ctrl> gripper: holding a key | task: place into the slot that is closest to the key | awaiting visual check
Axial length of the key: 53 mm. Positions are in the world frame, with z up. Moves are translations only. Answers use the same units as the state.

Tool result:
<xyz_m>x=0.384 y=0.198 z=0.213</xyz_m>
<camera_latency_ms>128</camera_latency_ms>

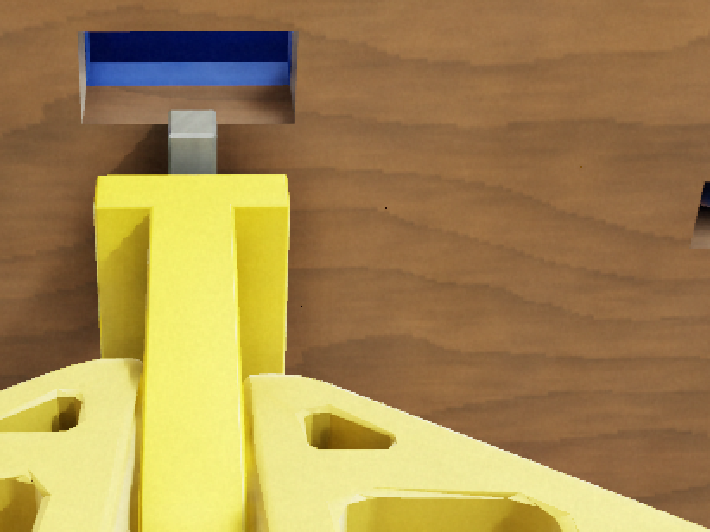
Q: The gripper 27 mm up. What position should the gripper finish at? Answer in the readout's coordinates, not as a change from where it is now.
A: x=0.384 y=0.198 z=0.240
